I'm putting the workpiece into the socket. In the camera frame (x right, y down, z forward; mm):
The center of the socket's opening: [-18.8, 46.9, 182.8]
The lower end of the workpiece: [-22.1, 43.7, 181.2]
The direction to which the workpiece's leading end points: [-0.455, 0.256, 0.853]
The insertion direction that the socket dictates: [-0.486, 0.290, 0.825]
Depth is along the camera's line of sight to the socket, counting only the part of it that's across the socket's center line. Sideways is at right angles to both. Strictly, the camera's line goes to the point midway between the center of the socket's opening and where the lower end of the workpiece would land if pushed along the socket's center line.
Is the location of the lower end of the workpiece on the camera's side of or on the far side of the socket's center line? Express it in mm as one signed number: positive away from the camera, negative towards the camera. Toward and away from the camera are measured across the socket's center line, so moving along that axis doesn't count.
-3.4
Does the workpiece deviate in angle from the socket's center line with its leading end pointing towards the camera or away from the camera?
Away
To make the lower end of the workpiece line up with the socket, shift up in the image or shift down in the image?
Down
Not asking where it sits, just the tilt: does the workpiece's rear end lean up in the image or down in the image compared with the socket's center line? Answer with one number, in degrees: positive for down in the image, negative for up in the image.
2
